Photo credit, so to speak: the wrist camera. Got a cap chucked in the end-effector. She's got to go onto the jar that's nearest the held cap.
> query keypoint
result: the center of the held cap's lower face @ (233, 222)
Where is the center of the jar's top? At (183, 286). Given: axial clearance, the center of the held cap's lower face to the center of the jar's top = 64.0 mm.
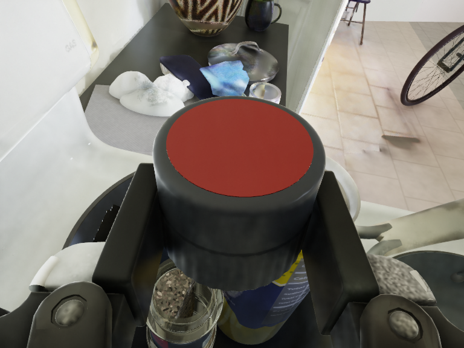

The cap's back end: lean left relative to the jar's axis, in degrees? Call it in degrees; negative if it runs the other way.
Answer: 5

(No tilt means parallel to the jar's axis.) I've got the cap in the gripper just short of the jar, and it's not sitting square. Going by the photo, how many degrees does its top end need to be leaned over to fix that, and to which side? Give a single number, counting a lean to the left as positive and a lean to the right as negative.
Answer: -5°

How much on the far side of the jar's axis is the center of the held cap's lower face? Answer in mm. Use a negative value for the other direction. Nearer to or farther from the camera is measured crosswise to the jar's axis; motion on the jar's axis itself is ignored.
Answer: -4.2

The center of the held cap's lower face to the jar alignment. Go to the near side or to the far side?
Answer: Far side

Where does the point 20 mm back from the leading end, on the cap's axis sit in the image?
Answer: (236, 179)

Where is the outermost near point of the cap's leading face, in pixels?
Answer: (229, 292)

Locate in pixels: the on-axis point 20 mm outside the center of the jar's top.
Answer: (184, 267)

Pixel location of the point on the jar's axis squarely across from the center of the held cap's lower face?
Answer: (185, 206)

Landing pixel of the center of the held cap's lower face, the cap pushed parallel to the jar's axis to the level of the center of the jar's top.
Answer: (215, 299)

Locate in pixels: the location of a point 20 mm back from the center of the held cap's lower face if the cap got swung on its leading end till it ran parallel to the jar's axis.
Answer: (242, 180)
